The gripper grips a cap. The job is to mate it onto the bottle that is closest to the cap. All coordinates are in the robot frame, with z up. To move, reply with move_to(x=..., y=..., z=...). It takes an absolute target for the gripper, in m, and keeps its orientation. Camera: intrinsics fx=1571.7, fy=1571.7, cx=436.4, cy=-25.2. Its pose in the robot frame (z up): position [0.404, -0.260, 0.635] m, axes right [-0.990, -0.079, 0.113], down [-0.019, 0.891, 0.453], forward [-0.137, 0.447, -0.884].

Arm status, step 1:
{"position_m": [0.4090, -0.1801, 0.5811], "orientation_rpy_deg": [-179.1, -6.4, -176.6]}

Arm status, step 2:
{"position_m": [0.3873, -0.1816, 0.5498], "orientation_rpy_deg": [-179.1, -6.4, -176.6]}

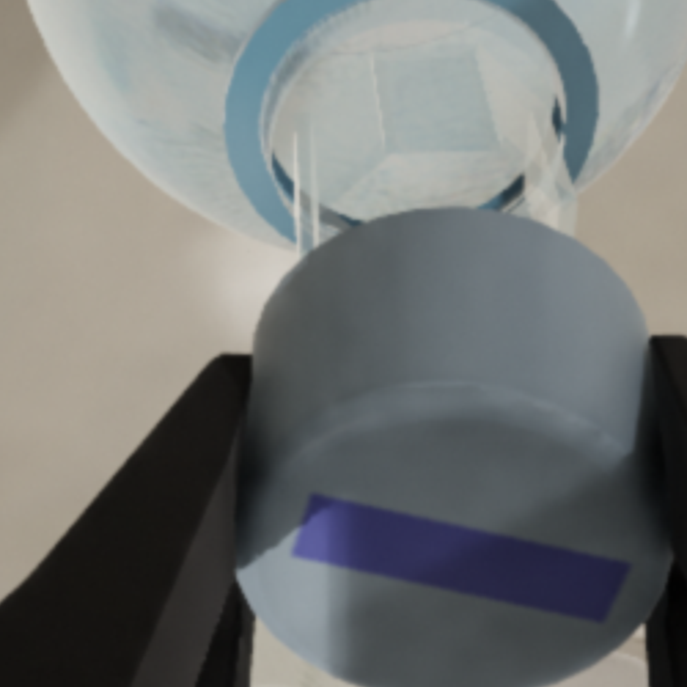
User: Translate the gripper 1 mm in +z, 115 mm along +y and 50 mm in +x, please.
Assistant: move_to(x=0.4373, y=-0.0666, z=0.5508)
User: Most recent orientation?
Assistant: [-179.1, -6.4, -176.6]
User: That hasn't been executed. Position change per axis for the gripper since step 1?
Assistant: [-0.0217, -0.0015, -0.0313]
